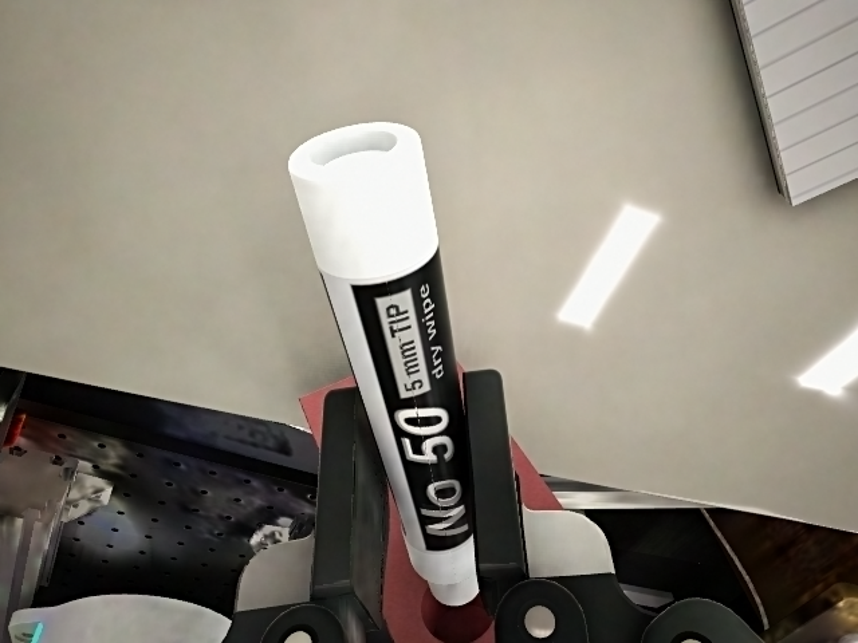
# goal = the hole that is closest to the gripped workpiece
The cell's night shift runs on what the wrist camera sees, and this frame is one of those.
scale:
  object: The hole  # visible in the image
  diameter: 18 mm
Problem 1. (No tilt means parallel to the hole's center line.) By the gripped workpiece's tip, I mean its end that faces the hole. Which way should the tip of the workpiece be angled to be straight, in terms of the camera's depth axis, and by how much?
Away from the camera, 4°
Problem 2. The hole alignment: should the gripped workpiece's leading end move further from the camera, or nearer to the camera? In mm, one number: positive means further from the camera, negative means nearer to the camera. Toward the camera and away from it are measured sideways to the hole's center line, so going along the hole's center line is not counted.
-1
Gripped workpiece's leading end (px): (455, 581)
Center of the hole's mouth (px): (458, 605)
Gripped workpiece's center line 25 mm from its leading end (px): (439, 513)
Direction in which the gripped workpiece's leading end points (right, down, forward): [0.15, 0.79, 0.59]
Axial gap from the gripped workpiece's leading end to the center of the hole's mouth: 11 mm
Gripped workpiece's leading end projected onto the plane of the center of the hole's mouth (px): (461, 602)
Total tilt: 4°
